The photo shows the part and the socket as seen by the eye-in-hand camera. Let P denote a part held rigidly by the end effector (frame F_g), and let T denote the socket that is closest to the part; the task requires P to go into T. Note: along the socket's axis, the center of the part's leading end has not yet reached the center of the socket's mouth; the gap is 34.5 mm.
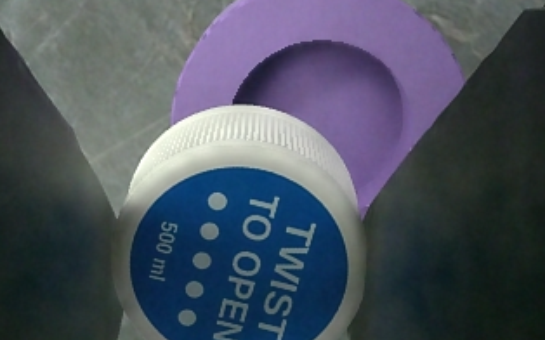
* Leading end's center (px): [241, 214]
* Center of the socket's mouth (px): [319, 131]
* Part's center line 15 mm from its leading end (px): [238, 267]
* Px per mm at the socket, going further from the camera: 5.4
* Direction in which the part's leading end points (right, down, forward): [0.05, -0.25, 0.97]
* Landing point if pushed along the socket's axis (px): [247, 144]
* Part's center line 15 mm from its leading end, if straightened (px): [237, 263]
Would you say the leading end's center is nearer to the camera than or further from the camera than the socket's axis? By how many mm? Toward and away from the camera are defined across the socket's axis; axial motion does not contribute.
Further, 1 mm
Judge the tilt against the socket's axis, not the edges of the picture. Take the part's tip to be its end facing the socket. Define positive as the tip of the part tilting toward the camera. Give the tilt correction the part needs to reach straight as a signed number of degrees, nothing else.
-2
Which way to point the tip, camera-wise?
Away from the camera.
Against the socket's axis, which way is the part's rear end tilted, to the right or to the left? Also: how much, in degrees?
0°
